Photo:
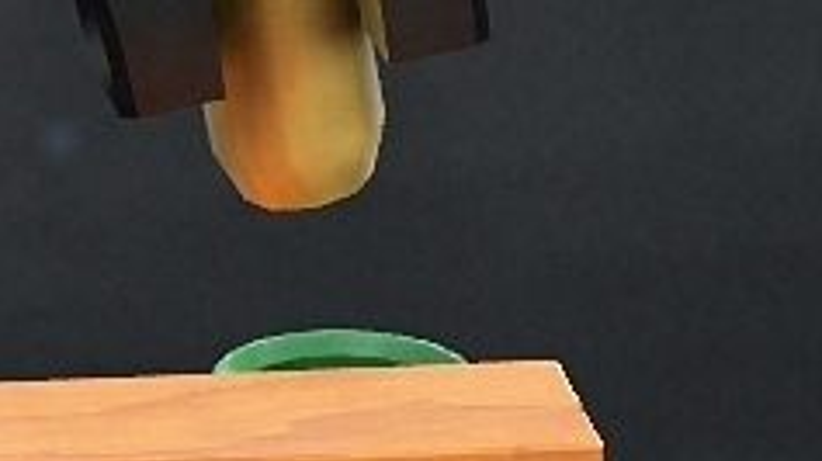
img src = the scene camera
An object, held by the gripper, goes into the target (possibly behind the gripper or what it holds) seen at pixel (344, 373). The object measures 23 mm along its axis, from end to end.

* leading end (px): x=309, y=188
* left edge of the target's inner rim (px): x=230, y=372
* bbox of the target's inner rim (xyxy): [231, 336, 457, 413]
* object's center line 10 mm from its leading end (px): x=283, y=49
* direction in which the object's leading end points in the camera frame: [0.18, 0.90, 0.40]
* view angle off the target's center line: 70°
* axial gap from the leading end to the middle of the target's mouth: 11.9 mm
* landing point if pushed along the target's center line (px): x=306, y=354
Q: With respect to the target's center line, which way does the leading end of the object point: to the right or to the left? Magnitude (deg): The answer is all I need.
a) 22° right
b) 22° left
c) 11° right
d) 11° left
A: c
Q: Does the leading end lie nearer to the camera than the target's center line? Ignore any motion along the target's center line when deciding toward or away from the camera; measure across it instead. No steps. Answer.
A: no
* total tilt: 11°
